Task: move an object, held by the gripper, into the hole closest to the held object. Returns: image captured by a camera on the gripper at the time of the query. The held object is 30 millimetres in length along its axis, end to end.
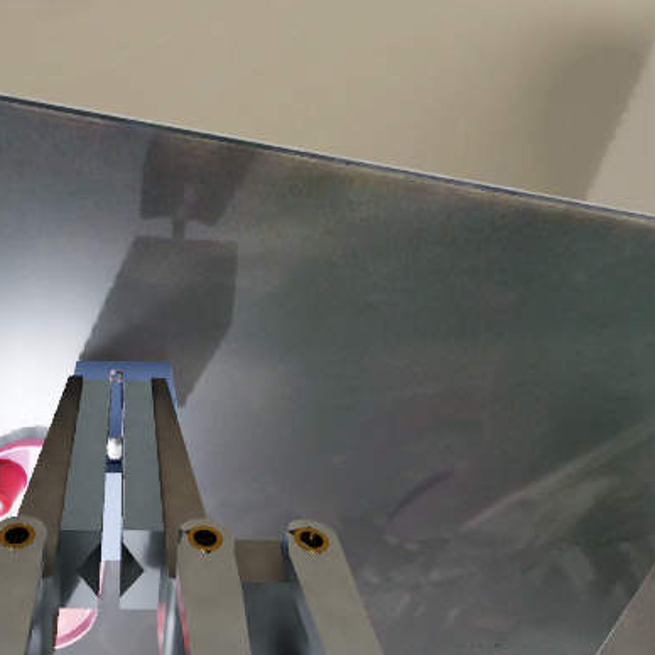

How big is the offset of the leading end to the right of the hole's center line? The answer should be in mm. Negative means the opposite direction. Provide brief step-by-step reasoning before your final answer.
Leading end at [114, 458], hole at [115, 462]
Gap along the axis ≈ 2.5 mm
Pushed straight in, it lands at [114, 465]
Its miss has a component of 1.0 px to the left
Scale that way ≈ 3.31 px/mm
Offset = 1.0 / 3.31 = 0.3 mm
Final answer: -0.3
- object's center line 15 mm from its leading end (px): [115, 414]
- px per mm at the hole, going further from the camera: 2.0
